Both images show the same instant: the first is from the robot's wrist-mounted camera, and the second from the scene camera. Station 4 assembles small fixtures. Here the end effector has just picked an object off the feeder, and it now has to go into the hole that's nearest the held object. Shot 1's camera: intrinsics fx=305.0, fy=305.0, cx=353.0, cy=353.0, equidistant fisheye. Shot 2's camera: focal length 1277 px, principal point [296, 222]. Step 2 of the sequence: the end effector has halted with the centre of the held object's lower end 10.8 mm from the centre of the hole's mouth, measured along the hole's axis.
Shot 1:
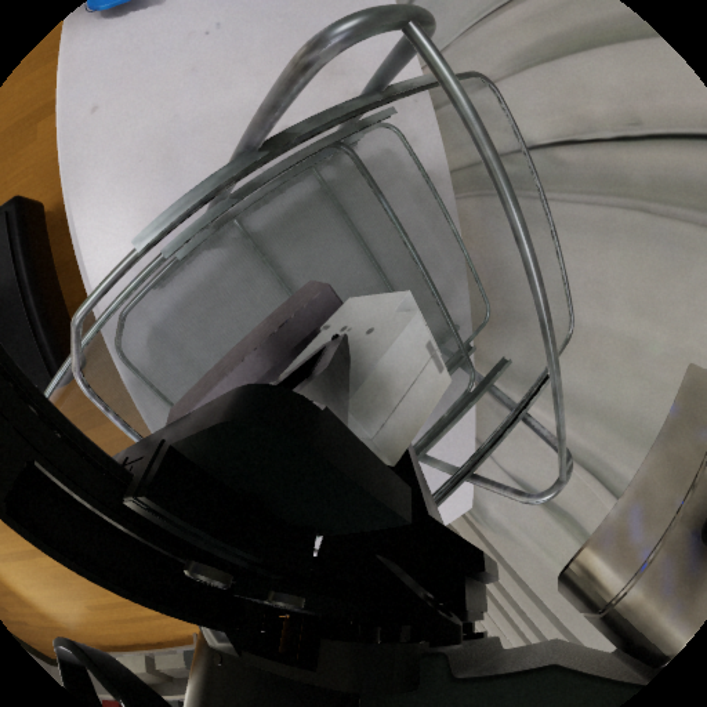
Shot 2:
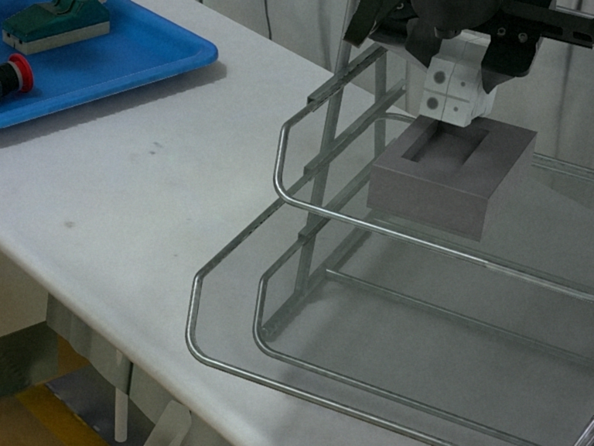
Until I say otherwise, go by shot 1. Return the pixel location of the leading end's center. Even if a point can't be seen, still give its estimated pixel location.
[321, 375]

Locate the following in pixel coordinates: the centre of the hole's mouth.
[282, 406]

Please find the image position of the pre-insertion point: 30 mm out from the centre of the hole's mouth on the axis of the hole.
[298, 438]

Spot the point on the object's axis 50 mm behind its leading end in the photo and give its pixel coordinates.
[397, 403]

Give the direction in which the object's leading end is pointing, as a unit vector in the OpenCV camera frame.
[-0.57, -0.12, 0.81]

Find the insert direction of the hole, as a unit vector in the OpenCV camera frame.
[-0.41, -0.28, 0.87]

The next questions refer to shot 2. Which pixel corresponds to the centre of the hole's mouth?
[446, 143]

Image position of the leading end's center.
[455, 113]

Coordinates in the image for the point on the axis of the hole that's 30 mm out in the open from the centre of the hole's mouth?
[453, 102]

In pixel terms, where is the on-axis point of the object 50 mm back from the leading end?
[472, 40]

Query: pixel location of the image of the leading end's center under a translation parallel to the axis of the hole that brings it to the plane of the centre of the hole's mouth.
[452, 128]

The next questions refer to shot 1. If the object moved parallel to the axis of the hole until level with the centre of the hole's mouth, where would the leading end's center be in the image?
[314, 367]

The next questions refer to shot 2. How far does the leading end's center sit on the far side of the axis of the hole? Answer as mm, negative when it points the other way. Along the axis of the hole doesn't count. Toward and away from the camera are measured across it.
24.5

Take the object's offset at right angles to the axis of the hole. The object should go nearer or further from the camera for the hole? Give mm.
Nearer, 24.5 mm.

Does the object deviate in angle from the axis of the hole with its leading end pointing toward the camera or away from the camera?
toward

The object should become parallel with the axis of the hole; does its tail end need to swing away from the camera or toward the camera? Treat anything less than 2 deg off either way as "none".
toward

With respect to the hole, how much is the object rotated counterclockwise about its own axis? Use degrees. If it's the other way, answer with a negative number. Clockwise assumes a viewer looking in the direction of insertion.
0

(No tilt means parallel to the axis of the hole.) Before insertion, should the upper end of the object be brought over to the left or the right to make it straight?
left

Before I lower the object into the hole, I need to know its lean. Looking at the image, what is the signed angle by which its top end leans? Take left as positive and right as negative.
-3°
